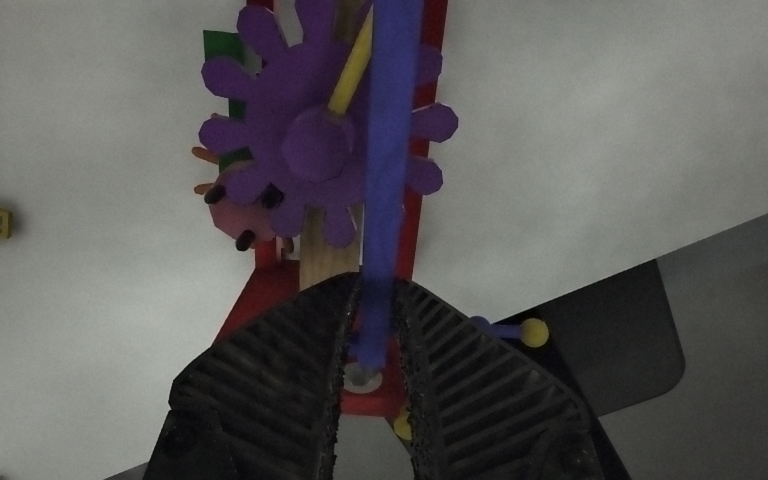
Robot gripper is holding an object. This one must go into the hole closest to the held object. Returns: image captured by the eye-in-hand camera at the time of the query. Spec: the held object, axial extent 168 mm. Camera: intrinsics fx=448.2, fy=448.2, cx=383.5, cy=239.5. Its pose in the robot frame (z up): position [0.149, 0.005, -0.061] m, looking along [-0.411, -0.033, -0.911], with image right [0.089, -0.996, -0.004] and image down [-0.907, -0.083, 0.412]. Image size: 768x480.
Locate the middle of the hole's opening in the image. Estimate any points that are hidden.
[359, 377]

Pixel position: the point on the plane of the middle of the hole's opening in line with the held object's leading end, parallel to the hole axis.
[368, 395]

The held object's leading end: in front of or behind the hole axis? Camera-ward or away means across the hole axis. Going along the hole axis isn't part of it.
In front

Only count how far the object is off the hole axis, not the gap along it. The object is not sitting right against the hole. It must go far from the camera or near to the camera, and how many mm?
Far from the camera, by 7.7 mm.

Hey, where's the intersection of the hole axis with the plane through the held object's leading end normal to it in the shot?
[361, 355]

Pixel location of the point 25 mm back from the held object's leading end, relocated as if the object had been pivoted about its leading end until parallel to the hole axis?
[377, 303]

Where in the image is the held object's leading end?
[370, 372]

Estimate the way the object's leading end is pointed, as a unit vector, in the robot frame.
[-0.97, -0.02, -0.25]

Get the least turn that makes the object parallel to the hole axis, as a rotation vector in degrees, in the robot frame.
[0, 14, -1]

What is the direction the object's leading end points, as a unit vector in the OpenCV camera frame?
[-0.06, 0.78, 0.62]

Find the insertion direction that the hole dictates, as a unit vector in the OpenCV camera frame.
[-0.09, 0.91, 0.42]

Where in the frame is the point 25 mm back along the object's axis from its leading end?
[374, 318]

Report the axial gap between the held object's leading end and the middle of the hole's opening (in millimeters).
9.4

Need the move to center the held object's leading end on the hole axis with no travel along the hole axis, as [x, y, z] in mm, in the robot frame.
[0.0, 3.1, -7.8]

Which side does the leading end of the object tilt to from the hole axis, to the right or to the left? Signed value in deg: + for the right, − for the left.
1

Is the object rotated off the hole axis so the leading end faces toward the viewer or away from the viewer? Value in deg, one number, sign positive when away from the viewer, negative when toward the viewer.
14

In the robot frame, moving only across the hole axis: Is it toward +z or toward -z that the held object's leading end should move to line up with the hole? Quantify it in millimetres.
7.8 mm -z
